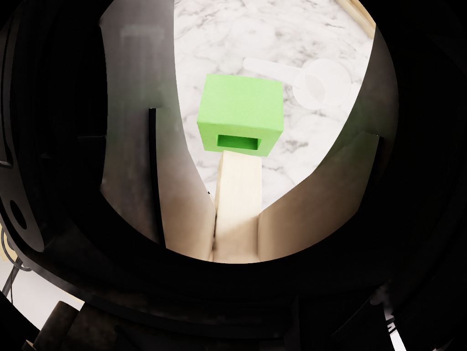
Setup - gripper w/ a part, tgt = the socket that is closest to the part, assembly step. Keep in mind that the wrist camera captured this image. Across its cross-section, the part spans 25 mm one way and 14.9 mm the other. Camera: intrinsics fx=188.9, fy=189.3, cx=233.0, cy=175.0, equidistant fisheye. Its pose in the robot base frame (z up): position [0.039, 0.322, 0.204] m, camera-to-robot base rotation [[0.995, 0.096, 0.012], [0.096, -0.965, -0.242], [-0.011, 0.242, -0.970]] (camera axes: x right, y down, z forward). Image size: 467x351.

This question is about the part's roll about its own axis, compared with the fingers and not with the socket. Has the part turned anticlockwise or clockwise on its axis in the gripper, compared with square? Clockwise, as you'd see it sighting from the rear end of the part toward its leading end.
clockwise

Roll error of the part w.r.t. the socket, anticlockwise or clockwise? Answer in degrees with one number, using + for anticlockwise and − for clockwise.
-12

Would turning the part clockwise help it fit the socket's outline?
No.

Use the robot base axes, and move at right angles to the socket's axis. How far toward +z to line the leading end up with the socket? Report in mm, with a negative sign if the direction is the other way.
0.1

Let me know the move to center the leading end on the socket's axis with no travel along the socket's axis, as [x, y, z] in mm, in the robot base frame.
[-2.2, 0.0, 0.1]

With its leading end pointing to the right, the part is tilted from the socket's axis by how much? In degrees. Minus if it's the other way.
-1

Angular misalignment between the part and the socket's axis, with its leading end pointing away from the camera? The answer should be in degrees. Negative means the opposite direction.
13

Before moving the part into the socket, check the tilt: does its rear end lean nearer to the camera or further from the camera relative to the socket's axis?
nearer

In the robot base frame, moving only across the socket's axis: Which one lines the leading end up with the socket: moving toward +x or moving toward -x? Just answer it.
-x

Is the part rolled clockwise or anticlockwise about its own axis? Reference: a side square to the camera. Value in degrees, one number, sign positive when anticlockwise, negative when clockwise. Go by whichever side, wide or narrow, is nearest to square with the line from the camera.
-15

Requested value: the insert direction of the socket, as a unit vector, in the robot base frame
[0.00, 0.88, -0.47]

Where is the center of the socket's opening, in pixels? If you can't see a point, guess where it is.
[237, 142]

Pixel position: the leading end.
[239, 159]

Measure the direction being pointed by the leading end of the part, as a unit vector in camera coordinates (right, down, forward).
[0.06, -0.89, 0.45]

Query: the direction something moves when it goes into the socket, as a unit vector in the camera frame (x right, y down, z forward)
[0.09, -0.97, 0.24]

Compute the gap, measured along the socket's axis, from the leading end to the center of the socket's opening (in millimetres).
11.6 mm

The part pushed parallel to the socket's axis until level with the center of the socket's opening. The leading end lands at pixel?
[241, 143]
